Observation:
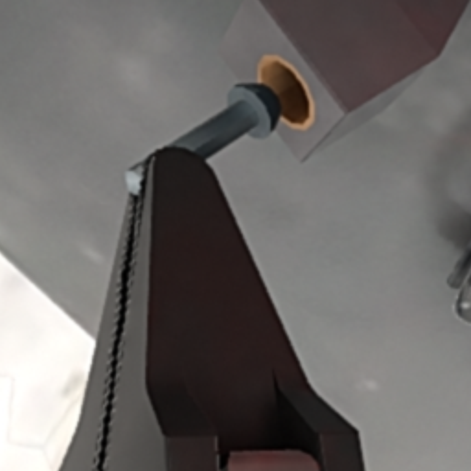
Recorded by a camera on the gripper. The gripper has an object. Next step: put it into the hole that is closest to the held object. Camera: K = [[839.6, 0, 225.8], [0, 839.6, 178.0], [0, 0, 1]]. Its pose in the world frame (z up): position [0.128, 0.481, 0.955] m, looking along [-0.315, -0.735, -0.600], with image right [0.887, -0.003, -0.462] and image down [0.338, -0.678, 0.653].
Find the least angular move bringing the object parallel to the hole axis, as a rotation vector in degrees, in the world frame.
[4, -6, 2]
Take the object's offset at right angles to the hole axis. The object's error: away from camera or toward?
Toward the camera.
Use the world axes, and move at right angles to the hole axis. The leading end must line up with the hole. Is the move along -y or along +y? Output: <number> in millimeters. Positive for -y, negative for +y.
4.3
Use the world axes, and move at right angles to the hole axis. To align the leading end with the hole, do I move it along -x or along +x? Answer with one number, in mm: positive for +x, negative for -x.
-2.9
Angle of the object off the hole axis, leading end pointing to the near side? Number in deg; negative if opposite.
-6.9
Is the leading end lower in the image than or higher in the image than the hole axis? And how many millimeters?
0.3 mm higher
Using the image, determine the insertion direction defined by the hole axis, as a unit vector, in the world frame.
[0.38, 0.00, -0.92]
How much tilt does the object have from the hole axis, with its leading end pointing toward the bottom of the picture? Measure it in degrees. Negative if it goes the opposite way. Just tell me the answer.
-2.2
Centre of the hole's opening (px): [285, 92]
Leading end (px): [268, 100]
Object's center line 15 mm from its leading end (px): [183, 155]
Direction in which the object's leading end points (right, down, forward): [0.69, -0.48, 0.54]
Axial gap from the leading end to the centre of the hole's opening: 6.0 mm
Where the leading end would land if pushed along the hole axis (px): [302, 80]
